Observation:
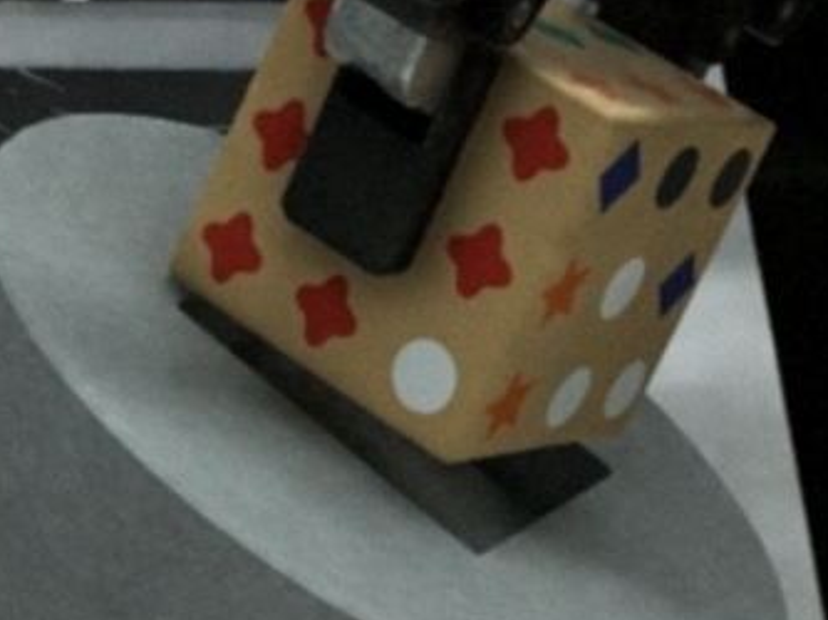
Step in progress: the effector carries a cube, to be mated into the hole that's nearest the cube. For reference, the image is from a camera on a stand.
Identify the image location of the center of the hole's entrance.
(405, 392)
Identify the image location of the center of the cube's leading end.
(401, 357)
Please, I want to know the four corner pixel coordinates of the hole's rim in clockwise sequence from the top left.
(172, 303), (344, 251), (616, 472), (477, 557)
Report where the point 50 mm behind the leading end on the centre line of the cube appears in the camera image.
(534, 77)
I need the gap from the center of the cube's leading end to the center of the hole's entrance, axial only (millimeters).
5.1 mm
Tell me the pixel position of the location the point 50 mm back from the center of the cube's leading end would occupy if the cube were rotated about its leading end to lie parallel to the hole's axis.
(571, 105)
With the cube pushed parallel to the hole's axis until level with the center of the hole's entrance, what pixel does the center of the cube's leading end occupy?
(384, 382)
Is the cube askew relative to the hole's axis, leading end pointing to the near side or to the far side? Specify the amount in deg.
Near side, 4°
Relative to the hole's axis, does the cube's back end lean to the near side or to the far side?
Far side
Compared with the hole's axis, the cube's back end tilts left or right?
Left
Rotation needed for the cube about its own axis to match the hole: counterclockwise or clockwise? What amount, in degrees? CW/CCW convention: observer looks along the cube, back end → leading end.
Counterclockwise, 10°
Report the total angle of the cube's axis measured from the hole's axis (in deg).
9°
